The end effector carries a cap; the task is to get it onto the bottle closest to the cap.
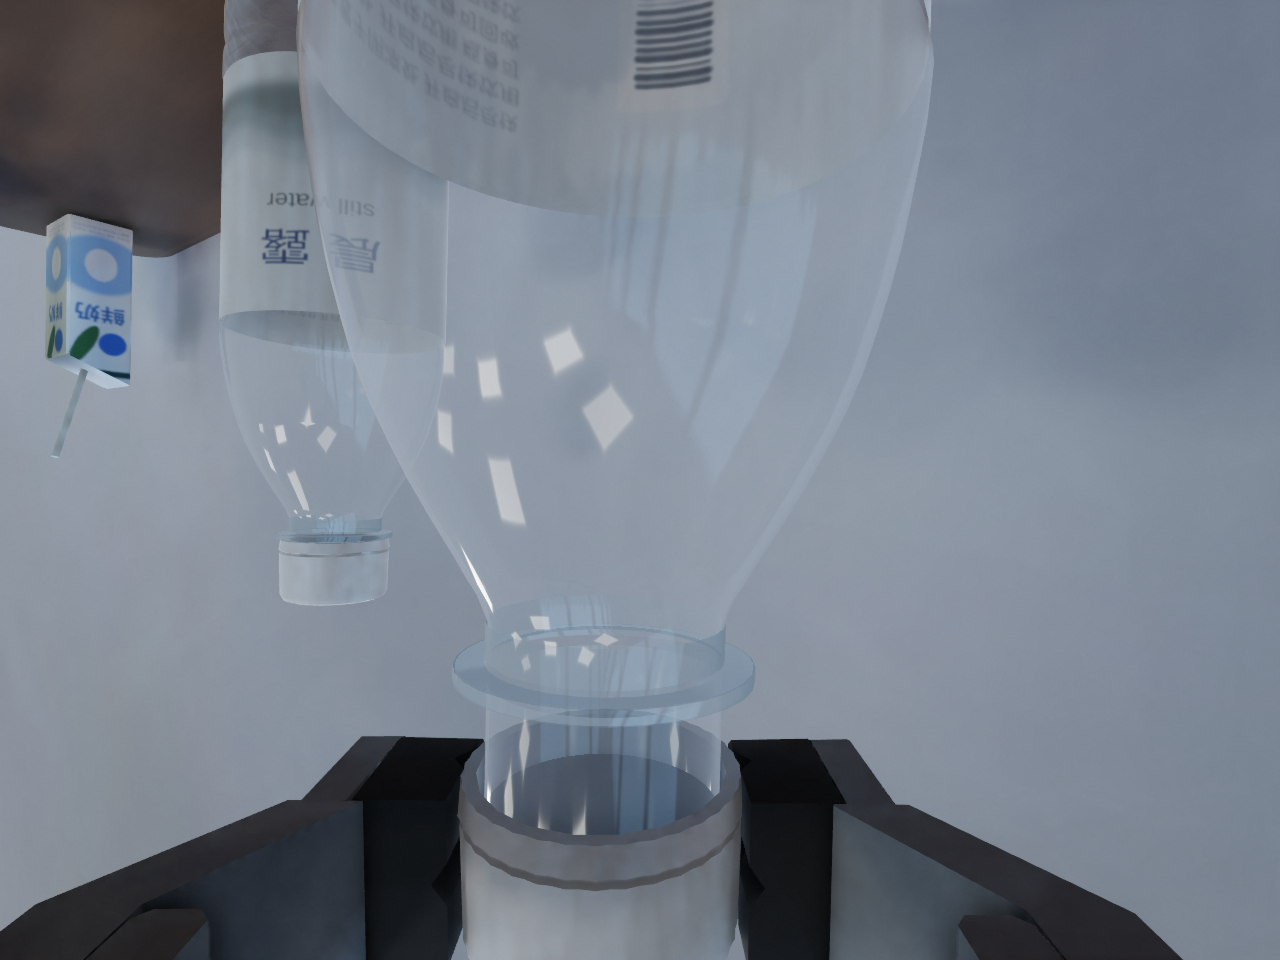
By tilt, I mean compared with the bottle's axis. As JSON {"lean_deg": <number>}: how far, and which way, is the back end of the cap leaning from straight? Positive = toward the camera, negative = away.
{"lean_deg": -2}
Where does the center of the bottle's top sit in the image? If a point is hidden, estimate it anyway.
(605, 675)
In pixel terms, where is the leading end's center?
(602, 763)
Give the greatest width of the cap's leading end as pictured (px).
283
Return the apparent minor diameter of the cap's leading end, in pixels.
139
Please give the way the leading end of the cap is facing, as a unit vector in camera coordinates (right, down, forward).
[0.01, -1.00, -0.05]
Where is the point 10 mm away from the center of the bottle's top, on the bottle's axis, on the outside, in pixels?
(603, 763)
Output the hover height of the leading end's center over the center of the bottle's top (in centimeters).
1.0
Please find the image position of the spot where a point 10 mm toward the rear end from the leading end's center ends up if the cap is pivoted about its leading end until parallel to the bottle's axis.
(600, 851)
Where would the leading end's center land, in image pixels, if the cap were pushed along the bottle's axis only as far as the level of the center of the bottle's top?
(604, 675)
